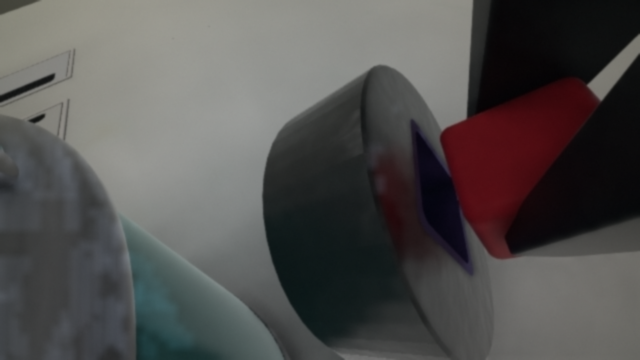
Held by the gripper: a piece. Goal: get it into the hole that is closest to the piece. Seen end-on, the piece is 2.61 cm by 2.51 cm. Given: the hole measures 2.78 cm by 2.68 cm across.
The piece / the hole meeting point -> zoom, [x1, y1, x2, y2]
[370, 80, 620, 330]
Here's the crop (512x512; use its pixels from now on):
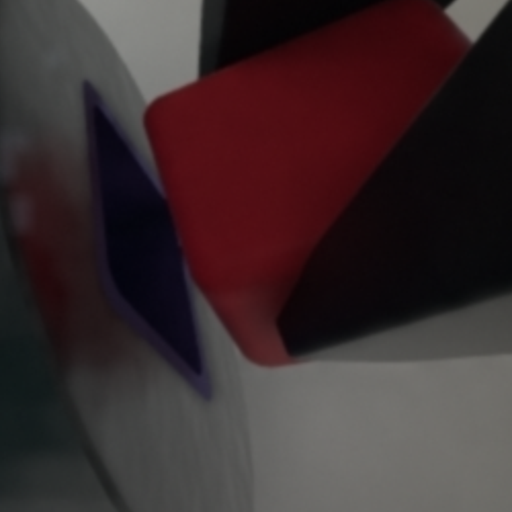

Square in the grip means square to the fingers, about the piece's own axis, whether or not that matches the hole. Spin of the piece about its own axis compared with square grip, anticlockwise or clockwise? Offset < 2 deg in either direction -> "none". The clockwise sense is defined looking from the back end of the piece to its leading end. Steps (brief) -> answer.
Across its leading end, its midline runs from (166, 161) to (224, 336)
Square in the fingers, that would run from (166, 162) to (223, 335)
So it's rolled about 1° anticlockwise
Answer: none

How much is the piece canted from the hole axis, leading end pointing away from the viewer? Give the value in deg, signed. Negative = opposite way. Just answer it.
-5

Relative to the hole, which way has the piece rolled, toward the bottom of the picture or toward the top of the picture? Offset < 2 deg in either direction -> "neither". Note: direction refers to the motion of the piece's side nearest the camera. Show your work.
Across its leading end, its midline runs from (166, 161) to (224, 336)
Matched to the hole, that would run from (167, 163) to (222, 334)
So it's rolled about 3° toward the bottom of the picture
Answer: down

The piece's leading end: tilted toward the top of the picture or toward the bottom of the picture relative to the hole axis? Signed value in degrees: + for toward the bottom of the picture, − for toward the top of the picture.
2

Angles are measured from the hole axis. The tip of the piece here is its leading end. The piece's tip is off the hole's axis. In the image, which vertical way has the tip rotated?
Down

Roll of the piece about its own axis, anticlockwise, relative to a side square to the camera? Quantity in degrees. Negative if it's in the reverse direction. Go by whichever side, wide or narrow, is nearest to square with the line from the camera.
-31

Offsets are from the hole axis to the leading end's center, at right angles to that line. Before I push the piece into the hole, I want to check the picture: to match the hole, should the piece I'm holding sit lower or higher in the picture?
higher

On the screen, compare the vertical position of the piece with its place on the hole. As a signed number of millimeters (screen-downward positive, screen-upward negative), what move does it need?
-1.3 mm
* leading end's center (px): (191, 238)
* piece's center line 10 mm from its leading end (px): (290, 210)
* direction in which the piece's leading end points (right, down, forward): [-0.79, 0.34, 0.51]
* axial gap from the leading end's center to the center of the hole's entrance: 5.0 mm
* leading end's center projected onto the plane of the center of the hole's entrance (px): (148, 249)
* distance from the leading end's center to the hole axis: 1.9 mm
